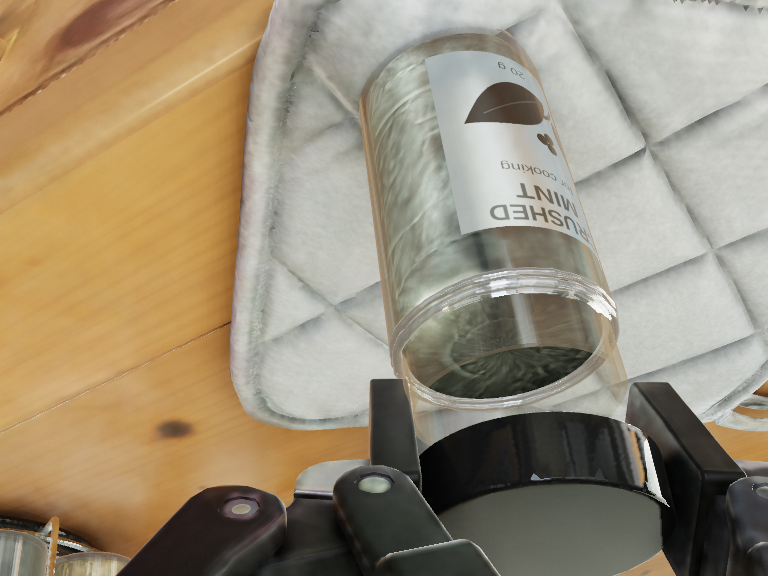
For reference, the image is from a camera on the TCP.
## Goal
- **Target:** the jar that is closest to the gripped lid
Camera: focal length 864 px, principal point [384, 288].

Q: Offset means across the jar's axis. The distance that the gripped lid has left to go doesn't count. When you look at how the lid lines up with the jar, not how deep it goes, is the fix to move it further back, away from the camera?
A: No
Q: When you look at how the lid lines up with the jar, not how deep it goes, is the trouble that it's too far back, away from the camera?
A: Yes
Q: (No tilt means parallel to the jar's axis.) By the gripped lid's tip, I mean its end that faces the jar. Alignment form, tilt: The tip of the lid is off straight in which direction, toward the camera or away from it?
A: The tip is off straight by 3° away from the camera.
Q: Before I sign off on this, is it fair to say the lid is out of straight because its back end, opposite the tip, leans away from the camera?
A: No
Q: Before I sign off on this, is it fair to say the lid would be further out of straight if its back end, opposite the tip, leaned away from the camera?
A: No
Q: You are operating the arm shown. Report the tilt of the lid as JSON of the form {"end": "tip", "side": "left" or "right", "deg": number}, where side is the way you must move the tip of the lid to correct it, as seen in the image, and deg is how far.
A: {"end": "tip", "side": "left", "deg": 4}
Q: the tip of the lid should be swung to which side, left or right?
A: left
